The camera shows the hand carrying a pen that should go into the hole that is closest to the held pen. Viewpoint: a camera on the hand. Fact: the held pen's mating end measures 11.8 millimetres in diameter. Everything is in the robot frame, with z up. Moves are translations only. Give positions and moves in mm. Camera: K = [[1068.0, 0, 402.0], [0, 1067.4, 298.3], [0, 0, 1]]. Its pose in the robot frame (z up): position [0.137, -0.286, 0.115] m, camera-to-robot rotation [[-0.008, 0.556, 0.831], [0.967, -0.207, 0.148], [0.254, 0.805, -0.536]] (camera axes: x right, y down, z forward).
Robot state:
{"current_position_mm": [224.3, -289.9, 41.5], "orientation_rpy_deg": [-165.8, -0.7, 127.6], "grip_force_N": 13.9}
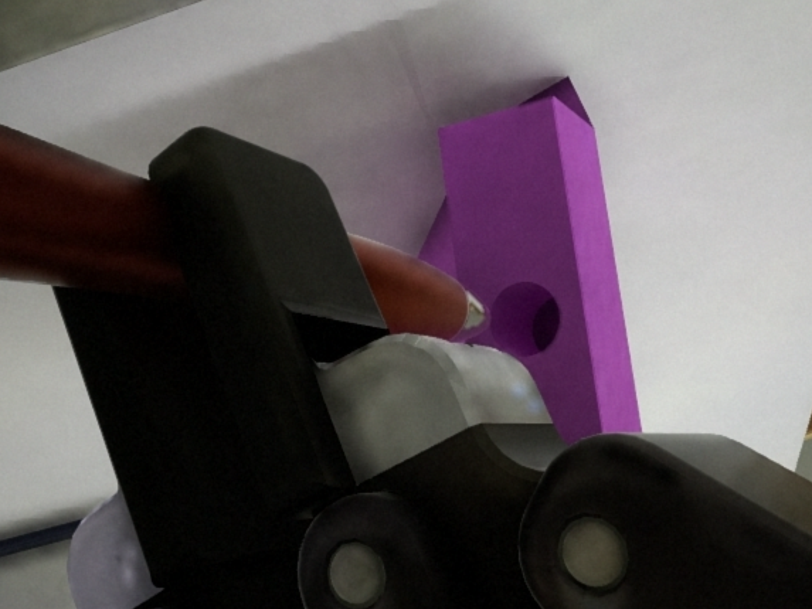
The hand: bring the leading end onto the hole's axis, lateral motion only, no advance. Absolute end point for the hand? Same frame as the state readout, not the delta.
[225.0, -293.2, 36.7]
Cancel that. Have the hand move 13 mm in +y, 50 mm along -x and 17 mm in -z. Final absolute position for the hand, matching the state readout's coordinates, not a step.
[174.3, -276.9, 24.5]
